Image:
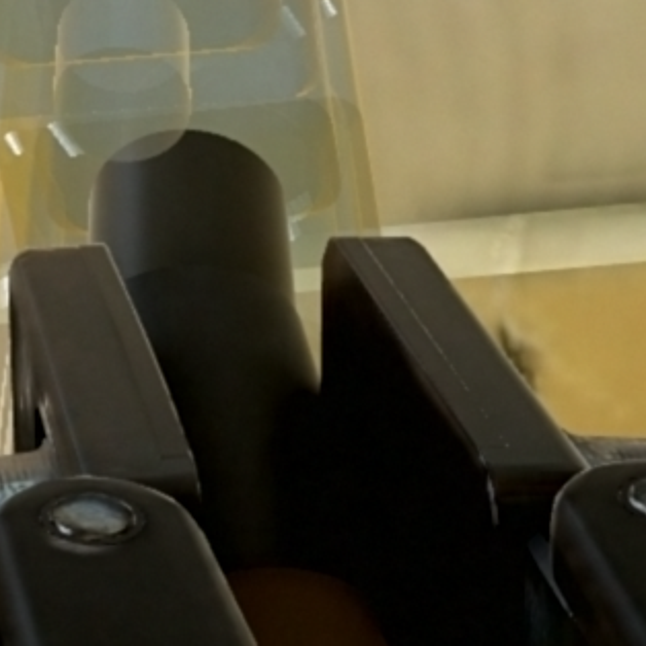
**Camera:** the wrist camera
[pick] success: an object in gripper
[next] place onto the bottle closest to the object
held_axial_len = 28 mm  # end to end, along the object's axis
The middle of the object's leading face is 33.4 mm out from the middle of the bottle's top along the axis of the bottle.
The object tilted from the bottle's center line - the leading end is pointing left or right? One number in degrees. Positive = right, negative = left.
-9.8
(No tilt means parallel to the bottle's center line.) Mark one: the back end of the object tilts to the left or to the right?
right
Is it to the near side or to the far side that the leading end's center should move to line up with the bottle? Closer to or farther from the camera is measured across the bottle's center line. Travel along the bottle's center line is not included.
Near side
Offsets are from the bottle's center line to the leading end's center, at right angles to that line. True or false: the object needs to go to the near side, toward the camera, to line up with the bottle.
True
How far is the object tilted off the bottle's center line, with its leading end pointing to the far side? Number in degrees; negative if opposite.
-6.6
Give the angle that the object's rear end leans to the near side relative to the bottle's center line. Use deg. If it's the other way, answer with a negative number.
-6.6
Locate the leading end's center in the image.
(182, 356)
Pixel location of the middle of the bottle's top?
(121, 104)
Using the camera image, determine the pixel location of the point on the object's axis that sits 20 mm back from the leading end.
(235, 571)
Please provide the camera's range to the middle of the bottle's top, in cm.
21.3 cm
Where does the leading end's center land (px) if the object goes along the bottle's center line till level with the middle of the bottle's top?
(177, 113)
